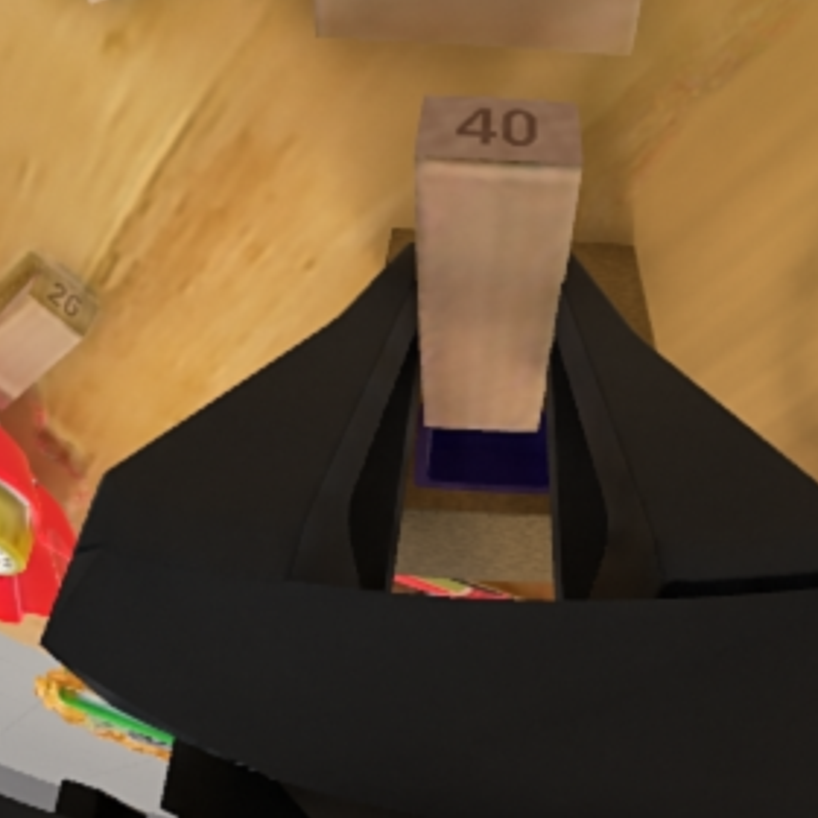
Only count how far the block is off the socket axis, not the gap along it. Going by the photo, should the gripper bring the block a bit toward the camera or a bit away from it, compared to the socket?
A bit toward the camera, 6.0 mm.

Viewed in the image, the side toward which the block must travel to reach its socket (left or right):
Right

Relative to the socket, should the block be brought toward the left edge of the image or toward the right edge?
It should be brought toward the right edge.

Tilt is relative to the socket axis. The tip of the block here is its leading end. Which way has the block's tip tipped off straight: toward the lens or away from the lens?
Away from the lens, by 8°.
